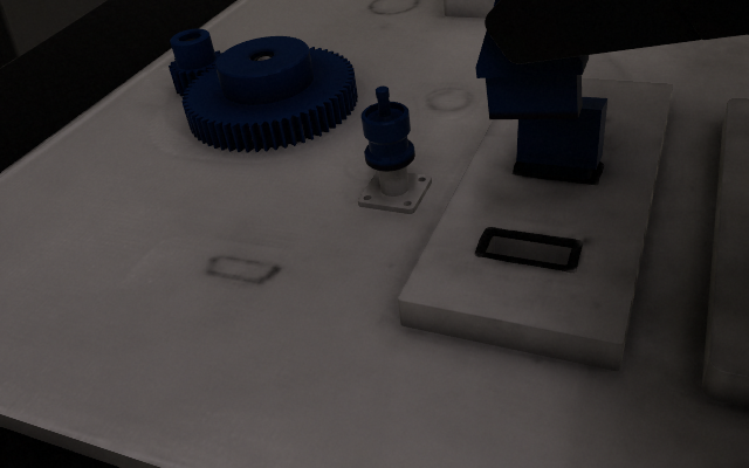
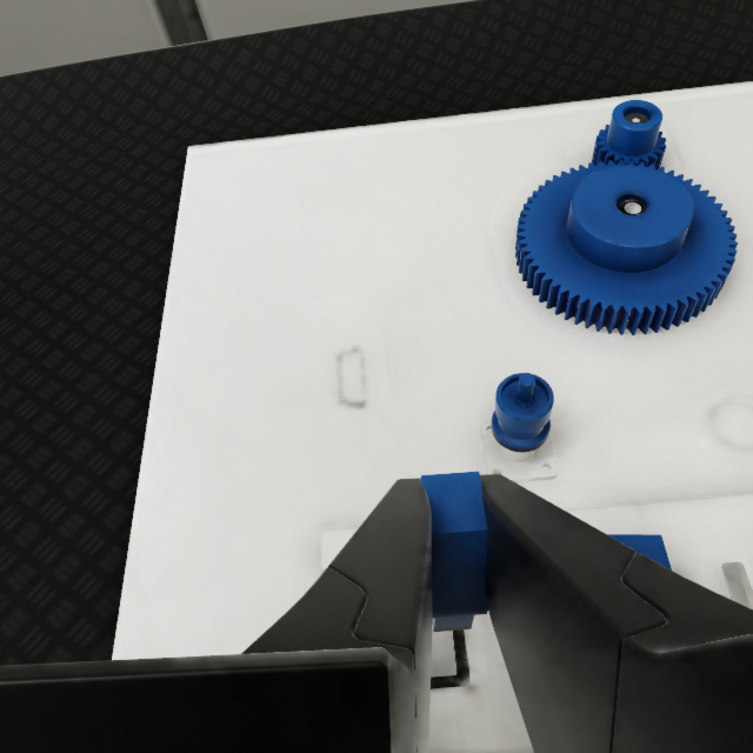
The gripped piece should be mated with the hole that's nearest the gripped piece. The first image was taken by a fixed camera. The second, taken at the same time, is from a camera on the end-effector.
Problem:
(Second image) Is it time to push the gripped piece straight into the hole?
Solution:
No. Swing the gripped piece's back end 4 degrees left and 6 degrees toward the bottom of the picture, pivoting on its bottom. Shift the gripped piece 3 mm left. Then slide it straight in.
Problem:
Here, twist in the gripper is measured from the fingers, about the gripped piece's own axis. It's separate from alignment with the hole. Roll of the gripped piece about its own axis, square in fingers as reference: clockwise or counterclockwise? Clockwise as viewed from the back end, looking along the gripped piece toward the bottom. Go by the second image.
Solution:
counterclockwise
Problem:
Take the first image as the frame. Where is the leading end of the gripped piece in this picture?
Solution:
(535, 113)
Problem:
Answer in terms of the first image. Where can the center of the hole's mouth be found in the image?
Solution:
(528, 248)
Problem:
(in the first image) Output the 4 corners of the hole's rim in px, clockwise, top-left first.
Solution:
(492, 233), (572, 245), (566, 265), (484, 252)
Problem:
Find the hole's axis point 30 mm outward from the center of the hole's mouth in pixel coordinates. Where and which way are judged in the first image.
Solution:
(530, 140)
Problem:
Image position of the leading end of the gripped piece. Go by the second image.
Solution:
(444, 578)
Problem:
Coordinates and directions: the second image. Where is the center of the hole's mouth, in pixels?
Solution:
(434, 628)
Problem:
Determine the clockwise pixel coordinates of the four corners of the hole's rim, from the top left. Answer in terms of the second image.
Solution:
(413, 585), (447, 582), (457, 675), (421, 677)
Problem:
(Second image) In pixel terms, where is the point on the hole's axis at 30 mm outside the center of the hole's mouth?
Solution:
(430, 586)
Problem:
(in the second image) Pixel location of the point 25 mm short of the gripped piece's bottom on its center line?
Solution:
(454, 507)
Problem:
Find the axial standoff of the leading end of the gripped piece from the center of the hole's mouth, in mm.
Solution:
35 mm
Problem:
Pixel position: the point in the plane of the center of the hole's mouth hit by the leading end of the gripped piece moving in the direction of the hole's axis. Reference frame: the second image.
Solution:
(447, 629)
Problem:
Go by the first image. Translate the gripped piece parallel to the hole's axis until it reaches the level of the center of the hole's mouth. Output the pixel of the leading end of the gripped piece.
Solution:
(532, 242)
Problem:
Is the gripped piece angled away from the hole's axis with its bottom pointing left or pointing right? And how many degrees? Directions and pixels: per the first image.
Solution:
right, 5 degrees
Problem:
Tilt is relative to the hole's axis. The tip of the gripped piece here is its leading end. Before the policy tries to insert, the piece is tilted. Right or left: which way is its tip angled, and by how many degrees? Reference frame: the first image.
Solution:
Right, 5 degrees
